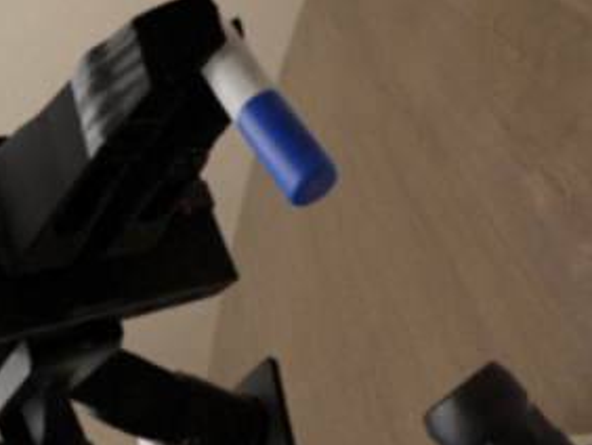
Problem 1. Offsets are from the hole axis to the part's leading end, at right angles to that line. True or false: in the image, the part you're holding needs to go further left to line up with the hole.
True
